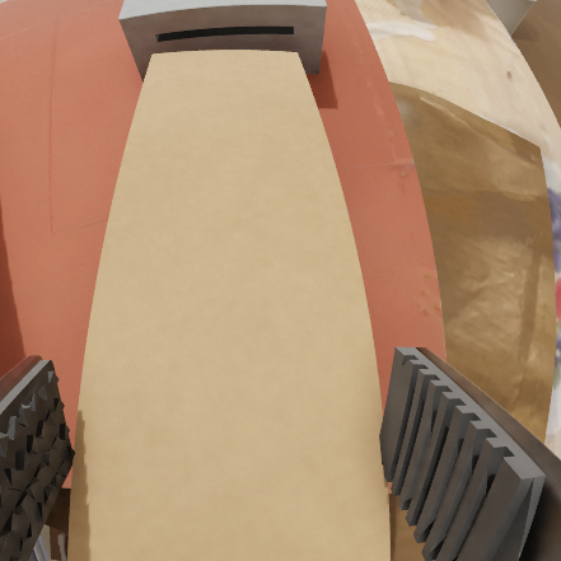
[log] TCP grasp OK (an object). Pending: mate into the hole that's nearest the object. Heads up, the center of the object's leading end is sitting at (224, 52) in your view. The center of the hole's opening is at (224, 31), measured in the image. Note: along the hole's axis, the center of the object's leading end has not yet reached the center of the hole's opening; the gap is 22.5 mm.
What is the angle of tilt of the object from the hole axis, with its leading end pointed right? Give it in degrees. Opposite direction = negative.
-1

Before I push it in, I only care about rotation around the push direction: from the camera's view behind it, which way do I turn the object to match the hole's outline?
Counterclockwise

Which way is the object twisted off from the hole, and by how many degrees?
Clockwise, 4°
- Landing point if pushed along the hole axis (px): (224, 26)
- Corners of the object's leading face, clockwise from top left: (152, 53), (297, 52), (296, 57), (153, 59)
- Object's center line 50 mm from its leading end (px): (226, 105)

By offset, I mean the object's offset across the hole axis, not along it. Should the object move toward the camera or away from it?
away

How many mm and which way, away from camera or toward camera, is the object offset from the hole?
2.9 mm toward the camera.
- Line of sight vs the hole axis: 34 degrees

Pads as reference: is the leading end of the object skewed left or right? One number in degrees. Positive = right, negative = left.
1

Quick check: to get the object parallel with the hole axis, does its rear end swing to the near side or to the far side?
Far side

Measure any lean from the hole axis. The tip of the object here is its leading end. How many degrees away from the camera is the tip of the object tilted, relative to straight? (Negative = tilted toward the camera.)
14°
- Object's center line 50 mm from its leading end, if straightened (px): (224, 130)
